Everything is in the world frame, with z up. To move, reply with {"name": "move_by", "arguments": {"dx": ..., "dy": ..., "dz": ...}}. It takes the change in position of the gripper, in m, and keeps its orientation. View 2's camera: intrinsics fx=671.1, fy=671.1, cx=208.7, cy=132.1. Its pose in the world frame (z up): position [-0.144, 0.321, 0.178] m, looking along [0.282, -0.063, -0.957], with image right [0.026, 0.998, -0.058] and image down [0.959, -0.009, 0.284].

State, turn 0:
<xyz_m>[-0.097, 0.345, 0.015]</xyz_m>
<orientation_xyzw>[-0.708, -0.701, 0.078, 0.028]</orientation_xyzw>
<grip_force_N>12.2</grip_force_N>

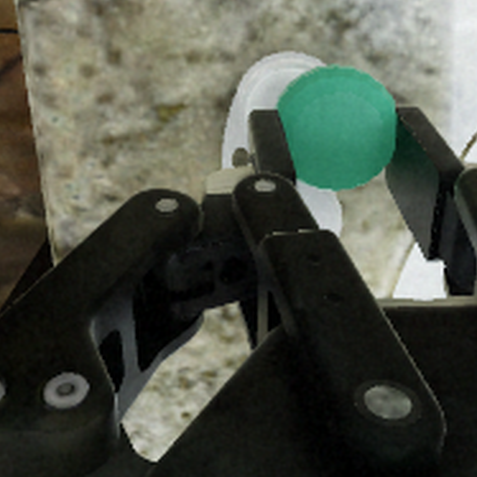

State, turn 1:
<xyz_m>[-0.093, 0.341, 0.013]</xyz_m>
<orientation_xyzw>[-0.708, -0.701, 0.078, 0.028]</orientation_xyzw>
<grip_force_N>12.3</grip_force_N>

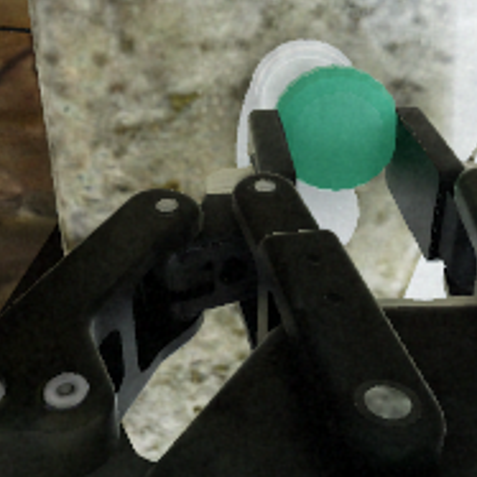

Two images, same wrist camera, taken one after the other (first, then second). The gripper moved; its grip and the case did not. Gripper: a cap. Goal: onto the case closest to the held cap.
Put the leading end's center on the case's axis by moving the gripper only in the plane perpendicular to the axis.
{"name": "move_by", "arguments": {"dx": -0.005, "dy": -0.006, "dz": 0.000}}
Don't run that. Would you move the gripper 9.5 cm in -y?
{"name": "move_by", "arguments": {"dx": 0.000, "dy": -0.095, "dz": 0.000}}
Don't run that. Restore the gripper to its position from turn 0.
{"name": "move_by", "arguments": {"dx": -0.004, "dy": 0.004, "dz": 0.002}}
